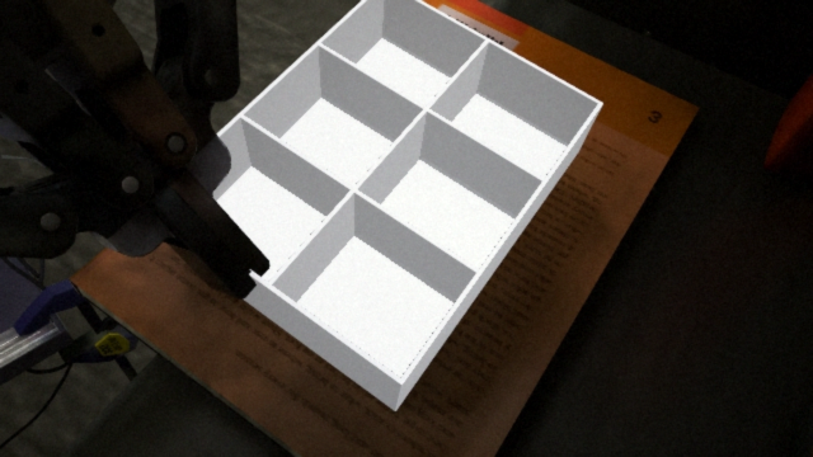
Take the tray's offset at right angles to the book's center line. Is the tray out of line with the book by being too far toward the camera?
Yes
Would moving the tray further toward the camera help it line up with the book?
No
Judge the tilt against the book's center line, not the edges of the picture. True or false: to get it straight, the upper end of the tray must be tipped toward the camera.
False
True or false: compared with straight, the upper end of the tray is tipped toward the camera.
True
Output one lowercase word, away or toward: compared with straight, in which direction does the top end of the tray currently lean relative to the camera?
toward
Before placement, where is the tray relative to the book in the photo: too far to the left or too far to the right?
It's too far to the left.
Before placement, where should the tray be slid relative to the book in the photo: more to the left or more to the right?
It should be slid more to the right.
